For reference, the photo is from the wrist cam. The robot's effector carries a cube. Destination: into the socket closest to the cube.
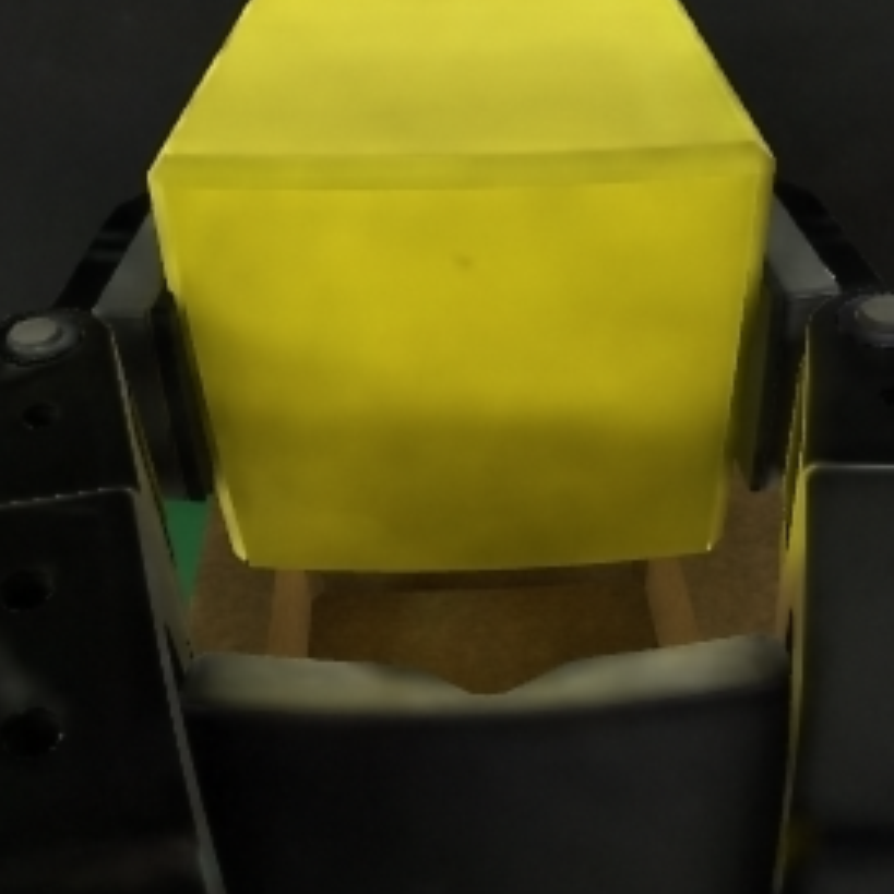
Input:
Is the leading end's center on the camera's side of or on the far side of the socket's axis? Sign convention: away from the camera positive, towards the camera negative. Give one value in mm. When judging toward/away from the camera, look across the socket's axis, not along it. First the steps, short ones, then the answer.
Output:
Leading end at (473, 421), socket at (482, 631)
Gap along the axis ≈ 25.3 mm
Pushed straight in, it lands at (479, 547)
Its miss has a component of 83.9 px away from the camera
Scale that way ≈ 5.85 px/mm
Offset = 83.9 / 5.85 = 14.3 mm
So: +14.3
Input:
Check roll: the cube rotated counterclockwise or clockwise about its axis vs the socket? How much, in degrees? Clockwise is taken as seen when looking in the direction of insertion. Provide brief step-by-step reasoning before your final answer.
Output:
Across its leading end, its midline runs from (270, 420) to (676, 408)
Matched to the socket, that would run from (270, 422) to (675, 406)
So it's rolled about 1° clockwise
So: 1° clockwise
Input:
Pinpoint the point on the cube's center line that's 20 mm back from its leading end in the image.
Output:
(465, 290)
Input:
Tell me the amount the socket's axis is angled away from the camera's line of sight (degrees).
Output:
33
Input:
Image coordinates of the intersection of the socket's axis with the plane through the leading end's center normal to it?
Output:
(474, 509)
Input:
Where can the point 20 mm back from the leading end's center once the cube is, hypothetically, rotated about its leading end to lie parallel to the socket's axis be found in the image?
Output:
(468, 293)
